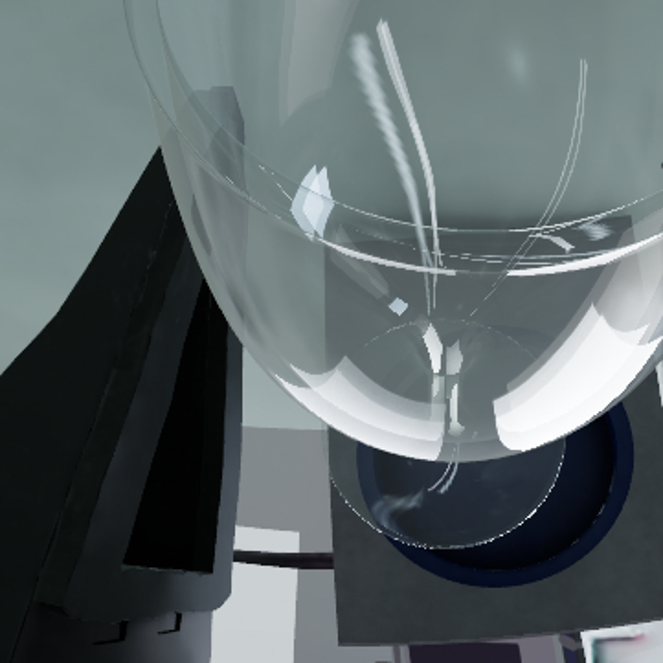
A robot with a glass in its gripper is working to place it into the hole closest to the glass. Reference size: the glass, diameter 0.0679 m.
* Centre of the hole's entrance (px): [494, 454]
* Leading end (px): [444, 432]
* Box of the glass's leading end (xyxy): [323, 321, 564, 549]
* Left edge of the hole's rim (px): [373, 452]
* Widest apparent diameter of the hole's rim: 244 px
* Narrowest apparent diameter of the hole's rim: 229 px
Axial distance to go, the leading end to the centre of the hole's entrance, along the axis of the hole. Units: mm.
Hard to tell from nearly end-on: about 0 to 19 mm. A side view would help.
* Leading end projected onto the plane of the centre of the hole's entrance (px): [445, 434]
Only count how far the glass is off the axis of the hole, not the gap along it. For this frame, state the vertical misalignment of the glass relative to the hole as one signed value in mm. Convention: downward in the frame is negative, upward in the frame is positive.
+5.8 mm
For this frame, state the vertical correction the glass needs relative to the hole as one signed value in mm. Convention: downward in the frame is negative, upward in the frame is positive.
-5.8 mm
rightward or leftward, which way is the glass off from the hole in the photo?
leftward
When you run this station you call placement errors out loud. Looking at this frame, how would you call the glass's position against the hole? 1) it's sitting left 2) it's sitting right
1
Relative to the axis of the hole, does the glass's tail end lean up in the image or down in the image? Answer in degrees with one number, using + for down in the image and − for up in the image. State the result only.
-1
